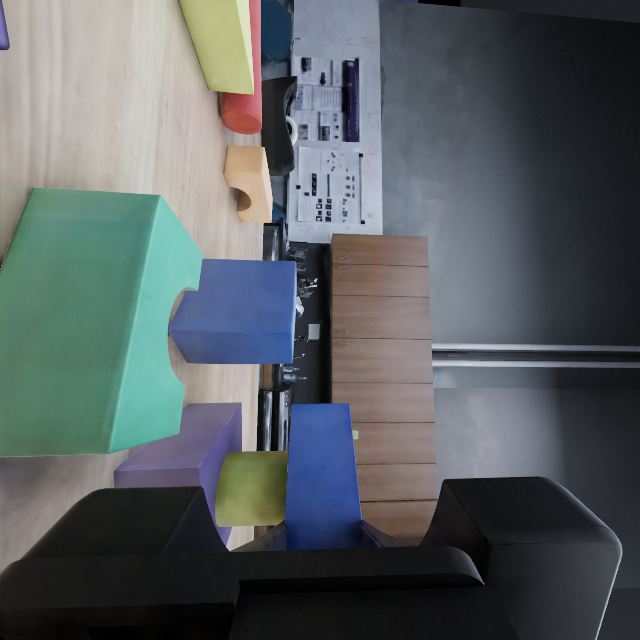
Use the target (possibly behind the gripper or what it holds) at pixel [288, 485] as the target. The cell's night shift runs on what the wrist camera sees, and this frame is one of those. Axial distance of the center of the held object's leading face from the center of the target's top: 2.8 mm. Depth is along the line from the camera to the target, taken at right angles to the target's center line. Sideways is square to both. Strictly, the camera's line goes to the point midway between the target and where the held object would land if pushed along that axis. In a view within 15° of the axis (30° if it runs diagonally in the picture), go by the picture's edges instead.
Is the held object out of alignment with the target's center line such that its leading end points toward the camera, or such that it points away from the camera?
Away
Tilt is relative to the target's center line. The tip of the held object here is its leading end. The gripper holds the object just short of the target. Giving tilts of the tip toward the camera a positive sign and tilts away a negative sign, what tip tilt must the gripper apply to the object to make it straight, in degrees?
+3°
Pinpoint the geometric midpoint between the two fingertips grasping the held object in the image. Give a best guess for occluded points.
(320, 527)
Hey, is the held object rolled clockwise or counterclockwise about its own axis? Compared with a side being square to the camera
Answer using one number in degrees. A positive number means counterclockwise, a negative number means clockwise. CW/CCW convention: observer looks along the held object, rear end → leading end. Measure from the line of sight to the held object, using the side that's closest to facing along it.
-11
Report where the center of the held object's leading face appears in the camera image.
(292, 487)
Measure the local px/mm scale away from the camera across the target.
0.1
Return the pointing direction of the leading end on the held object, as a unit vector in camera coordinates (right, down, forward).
[-1.00, 0.02, -0.01]
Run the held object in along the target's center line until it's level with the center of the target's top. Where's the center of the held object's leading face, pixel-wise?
(288, 488)
